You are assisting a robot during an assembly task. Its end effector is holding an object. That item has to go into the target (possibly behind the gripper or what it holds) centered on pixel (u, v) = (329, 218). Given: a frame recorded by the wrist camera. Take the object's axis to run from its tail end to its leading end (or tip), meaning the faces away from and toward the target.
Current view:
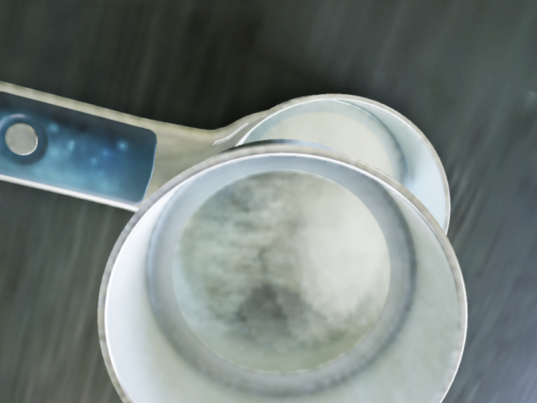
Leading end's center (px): (281, 274)
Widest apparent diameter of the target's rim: 234 px
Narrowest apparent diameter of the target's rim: 220 px
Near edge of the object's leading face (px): (237, 145)
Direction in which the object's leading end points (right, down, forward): [0.00, -0.30, 0.95]
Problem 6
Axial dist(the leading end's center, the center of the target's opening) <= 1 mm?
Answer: No
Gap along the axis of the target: 68.1 mm
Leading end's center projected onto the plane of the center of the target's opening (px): (266, 187)
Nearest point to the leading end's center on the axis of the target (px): (373, 318)
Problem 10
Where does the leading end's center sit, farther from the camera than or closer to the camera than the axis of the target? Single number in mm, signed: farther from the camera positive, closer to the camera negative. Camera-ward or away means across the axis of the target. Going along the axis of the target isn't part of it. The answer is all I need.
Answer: -15.1
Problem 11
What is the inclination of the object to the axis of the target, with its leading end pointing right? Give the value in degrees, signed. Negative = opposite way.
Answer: +2
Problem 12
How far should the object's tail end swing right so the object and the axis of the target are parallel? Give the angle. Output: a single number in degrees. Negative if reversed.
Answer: +2
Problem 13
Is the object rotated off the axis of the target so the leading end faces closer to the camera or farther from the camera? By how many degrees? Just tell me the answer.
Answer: 3° farther
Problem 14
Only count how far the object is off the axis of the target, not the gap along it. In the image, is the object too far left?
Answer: Yes
